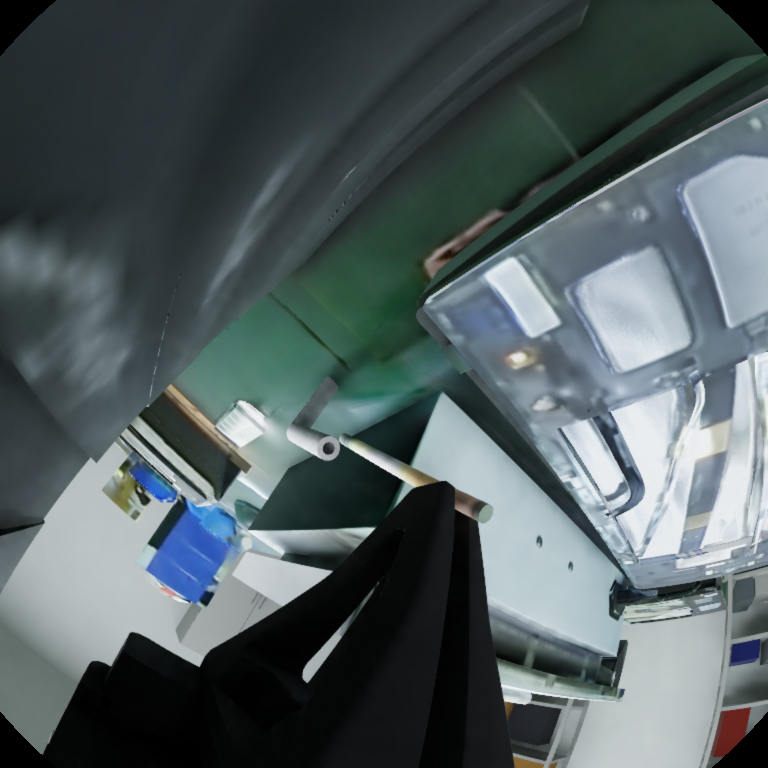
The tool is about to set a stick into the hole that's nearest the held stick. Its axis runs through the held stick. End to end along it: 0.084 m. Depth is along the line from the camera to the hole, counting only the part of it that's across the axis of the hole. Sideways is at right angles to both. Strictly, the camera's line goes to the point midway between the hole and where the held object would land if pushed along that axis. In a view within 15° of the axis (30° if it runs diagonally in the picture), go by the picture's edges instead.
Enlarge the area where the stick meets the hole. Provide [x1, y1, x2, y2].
[300, 390, 400, 490]
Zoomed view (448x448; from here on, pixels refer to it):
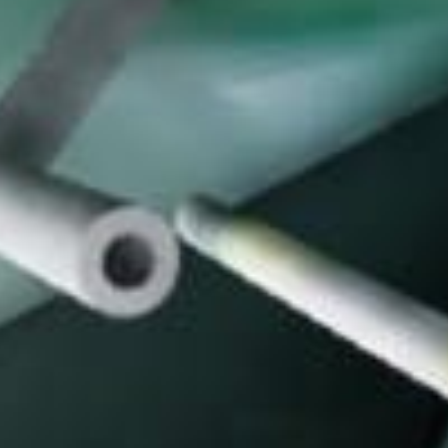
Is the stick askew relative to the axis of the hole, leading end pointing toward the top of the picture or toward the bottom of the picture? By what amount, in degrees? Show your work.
Leading end at (197, 218)
30 mm back along its center line: (342, 299)
If it were straight, that would be at (358, 274)
The difference has a component of 29.3 px toward the bottom of the picture
At about 12.7 px/mm, that's 29.3 / 12.7 = 2.3 mm
Its tail end leans asin(2.3 / 30) = 4° that way, so its leading end points toward the top of the picture
Final answer: 4 deg up
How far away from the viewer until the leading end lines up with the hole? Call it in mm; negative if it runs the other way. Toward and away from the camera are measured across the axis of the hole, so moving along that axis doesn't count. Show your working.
Leading end at (197, 218), hole at (128, 261)
Gap along the axis ≈ 3.4 mm
Pushed straight in, it lands at (182, 212)
Its miss has a component of 31.9 px away from the viewer
Scale that way ≈ 9.38 px/mm
Offset = 31.9 / 9.38 = 3.4 mm
Final answer: -3.4
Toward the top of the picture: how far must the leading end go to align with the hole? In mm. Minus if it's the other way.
-6.4
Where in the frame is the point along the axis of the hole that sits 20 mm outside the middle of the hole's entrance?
(218, 303)
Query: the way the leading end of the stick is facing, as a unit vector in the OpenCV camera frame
[-0.48, -0.07, 0.88]
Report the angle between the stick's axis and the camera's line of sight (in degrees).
26
